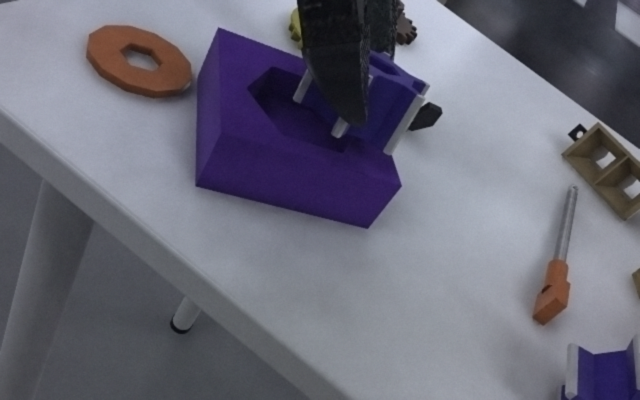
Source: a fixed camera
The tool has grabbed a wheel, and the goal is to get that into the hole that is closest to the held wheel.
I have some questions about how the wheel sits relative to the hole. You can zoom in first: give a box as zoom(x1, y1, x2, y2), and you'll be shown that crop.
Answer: zoom(130, 0, 480, 350)
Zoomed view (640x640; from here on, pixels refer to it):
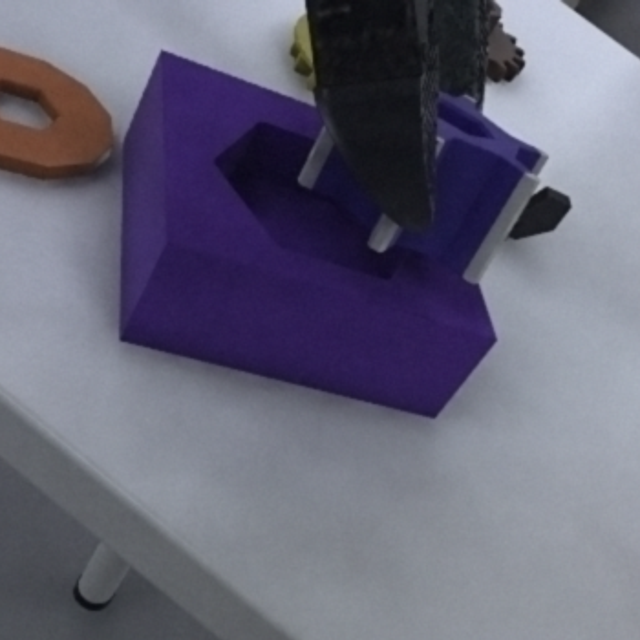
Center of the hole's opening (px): (322, 197)
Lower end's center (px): (398, 217)
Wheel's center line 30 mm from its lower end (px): (443, 135)
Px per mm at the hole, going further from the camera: 1.6
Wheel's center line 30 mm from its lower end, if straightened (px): (446, 143)
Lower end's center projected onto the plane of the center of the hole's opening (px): (384, 239)
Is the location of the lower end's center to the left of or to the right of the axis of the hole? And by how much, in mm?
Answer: Right, 24.0 mm
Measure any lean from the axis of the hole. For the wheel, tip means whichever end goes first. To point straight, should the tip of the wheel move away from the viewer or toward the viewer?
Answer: away
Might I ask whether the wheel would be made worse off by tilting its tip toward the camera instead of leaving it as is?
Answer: Yes
